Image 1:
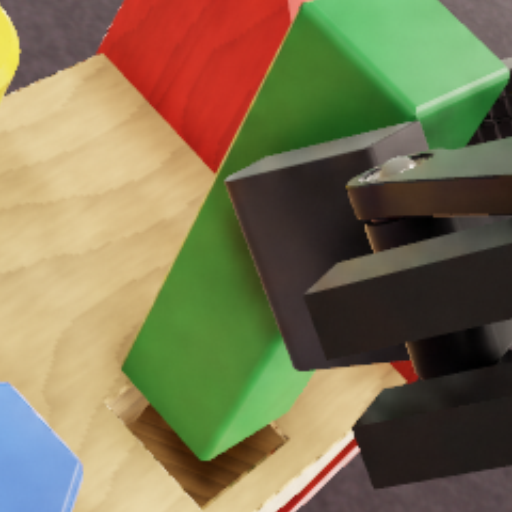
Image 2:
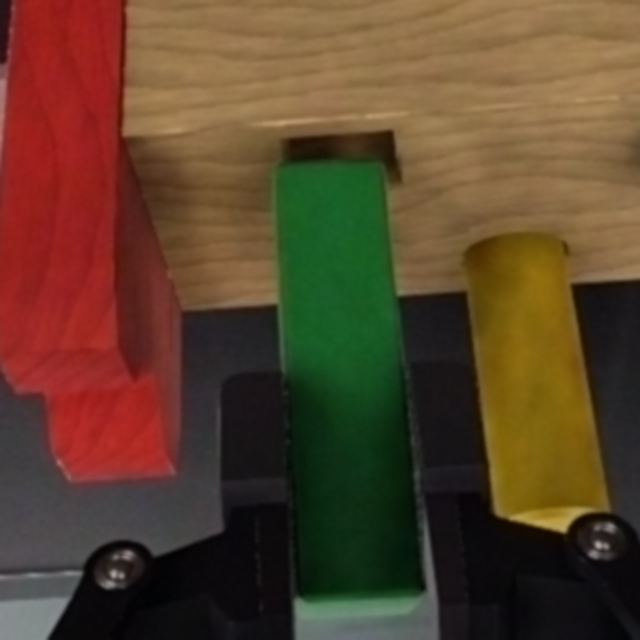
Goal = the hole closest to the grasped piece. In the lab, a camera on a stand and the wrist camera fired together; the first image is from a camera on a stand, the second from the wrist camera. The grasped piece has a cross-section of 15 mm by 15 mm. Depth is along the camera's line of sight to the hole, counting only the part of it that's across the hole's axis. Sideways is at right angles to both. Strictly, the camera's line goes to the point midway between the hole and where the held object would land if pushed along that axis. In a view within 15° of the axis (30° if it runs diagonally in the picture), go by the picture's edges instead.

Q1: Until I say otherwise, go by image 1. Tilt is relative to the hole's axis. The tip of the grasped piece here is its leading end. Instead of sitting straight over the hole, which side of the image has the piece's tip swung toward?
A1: Right

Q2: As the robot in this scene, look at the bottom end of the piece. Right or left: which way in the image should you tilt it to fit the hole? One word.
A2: left

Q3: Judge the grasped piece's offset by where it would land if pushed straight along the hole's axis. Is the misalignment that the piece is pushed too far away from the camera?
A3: Yes

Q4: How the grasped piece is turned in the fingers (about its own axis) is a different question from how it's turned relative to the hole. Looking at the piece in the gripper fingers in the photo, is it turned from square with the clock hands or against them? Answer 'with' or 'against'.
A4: with

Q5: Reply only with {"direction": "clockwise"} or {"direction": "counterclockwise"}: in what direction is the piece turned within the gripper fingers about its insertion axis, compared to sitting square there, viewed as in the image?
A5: {"direction": "clockwise"}

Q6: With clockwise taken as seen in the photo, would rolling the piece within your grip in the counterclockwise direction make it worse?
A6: No

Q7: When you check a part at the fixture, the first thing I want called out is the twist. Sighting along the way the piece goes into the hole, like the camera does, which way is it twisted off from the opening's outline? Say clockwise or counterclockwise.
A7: clockwise
